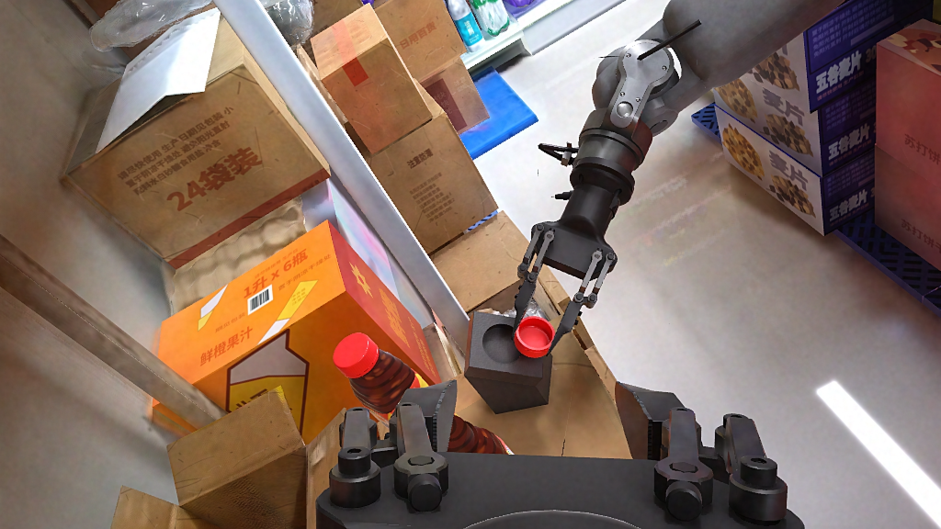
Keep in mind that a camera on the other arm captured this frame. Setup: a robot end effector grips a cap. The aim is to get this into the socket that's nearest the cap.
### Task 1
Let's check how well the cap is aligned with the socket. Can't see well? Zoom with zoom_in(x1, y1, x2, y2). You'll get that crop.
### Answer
zoom_in(460, 270, 600, 410)
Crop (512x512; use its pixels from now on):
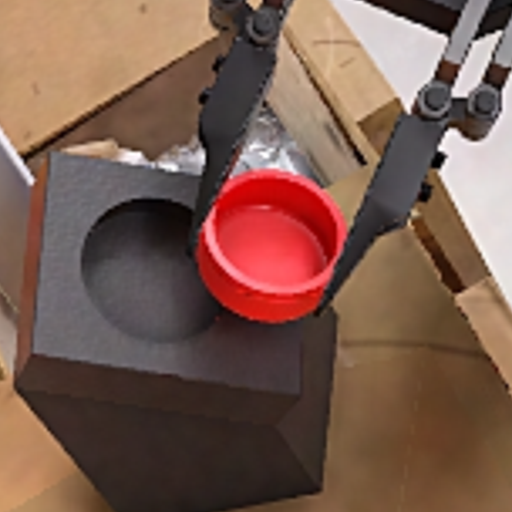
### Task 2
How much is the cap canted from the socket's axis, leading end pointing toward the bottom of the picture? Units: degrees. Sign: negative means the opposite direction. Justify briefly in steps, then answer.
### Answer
Leading end at [264, 263]
10 mm back along its center line: [271, 244]
If it were straight, that would be at [274, 249]
The difference has a component of 4.9 px toward the top of the picture
At about 3.4 px/mm, that's 4.9 / 3.4 = 1.4 mm
Its rear end leans asin(1.4 / 10) = 8° that way, so its leading end points toward the bottom of the picture
Final answer: 8
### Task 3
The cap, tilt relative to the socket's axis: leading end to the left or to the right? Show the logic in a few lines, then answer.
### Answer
Leading end at [264, 263]
10 mm back along its center line: [271, 244]
If it were straight, that would be at [274, 249]
The difference has a component of 3.3 px to the left
At about 3.53 px/mm, that's 3.3 / 3.53 = 0.9 mm
Its rear end leans asin(0.9 / 10) = 5° that way, so its leading end points to the right
Final answer: Right
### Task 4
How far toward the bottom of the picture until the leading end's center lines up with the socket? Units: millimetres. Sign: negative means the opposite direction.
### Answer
-3.4
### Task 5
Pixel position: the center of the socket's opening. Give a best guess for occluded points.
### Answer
[156, 269]
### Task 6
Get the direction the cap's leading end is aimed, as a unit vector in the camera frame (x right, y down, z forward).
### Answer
[-0.09, 0.60, 0.80]
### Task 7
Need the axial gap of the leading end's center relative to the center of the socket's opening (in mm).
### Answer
18.5 mm
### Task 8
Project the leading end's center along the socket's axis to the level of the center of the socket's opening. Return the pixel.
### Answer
[247, 286]
